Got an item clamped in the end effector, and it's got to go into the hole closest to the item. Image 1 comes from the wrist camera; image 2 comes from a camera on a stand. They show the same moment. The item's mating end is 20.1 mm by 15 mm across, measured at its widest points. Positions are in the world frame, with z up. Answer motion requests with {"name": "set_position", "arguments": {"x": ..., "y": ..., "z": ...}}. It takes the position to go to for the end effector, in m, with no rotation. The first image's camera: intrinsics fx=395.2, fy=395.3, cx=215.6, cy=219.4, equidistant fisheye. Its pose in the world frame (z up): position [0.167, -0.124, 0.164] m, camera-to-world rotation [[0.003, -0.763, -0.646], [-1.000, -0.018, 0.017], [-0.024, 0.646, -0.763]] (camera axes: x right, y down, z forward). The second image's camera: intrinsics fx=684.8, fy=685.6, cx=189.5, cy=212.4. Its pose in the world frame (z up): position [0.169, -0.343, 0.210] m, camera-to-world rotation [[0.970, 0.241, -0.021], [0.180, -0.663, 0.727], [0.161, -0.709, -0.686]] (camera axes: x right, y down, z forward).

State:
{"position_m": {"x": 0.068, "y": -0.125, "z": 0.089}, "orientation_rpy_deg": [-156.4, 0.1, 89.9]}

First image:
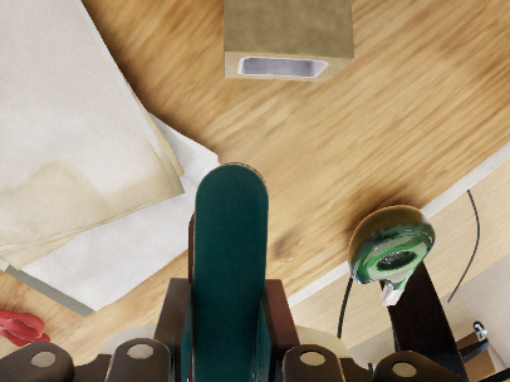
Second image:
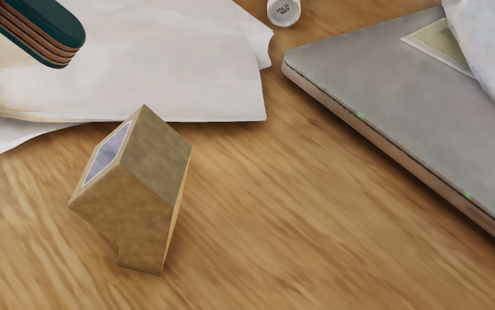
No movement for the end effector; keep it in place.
{"name": "set_position", "arguments": {"x": 0.068, "y": -0.125, "z": 0.089}}
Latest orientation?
[-156.4, 0.1, 89.9]
